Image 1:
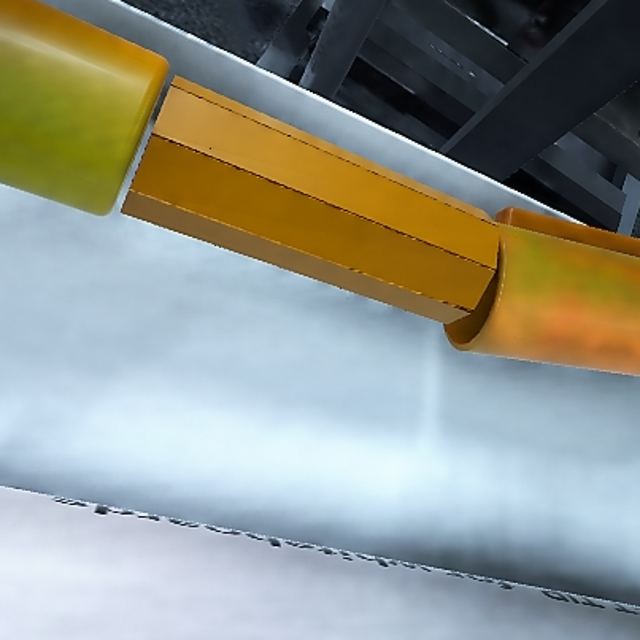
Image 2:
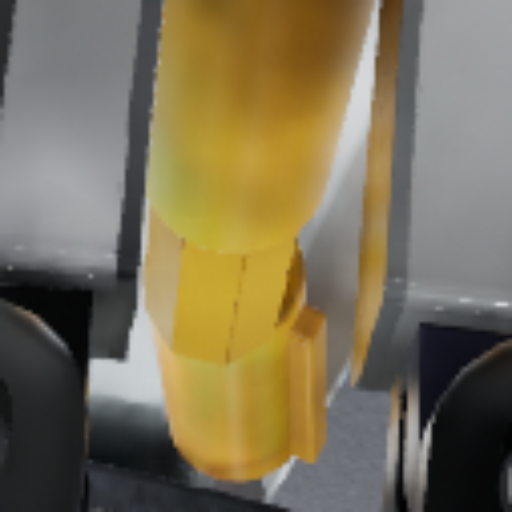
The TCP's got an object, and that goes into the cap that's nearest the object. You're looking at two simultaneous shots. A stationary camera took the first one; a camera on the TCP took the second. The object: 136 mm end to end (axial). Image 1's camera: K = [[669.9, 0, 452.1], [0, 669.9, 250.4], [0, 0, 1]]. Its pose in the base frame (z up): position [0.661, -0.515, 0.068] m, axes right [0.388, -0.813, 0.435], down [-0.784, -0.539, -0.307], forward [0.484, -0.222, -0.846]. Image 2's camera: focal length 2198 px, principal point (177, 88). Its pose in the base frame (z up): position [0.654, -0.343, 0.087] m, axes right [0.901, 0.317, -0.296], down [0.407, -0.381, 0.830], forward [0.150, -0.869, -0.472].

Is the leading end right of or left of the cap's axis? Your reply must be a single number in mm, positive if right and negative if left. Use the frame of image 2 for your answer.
-1

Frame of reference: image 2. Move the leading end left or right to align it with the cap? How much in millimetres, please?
1 mm right

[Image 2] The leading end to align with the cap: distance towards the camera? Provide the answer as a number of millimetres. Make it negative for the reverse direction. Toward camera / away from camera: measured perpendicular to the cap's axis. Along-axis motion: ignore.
-4

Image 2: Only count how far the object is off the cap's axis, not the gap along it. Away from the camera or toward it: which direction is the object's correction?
Away from the camera.

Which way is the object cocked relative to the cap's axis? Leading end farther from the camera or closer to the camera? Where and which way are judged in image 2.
farther

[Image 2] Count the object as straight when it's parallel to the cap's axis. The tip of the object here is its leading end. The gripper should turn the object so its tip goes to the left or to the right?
So the tip goes to the right.

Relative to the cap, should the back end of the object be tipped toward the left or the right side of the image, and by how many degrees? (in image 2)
Toward the left side, 4 degrees
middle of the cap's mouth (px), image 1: (469, 284)
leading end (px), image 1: (465, 267)
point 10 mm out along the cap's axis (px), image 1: (392, 269)
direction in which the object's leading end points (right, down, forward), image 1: [0.84, 0.33, 0.43]
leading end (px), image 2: (214, 297)
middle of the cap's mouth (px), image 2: (223, 270)
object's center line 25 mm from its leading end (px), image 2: (227, 210)
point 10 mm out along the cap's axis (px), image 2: (220, 224)
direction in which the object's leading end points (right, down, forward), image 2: [-0.03, 0.39, 0.92]
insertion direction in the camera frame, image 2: [0.05, 0.51, 0.86]
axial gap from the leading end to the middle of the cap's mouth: 3 mm
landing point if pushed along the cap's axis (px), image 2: (215, 309)
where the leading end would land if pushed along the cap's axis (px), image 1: (485, 271)

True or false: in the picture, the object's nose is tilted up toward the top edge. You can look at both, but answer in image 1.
False
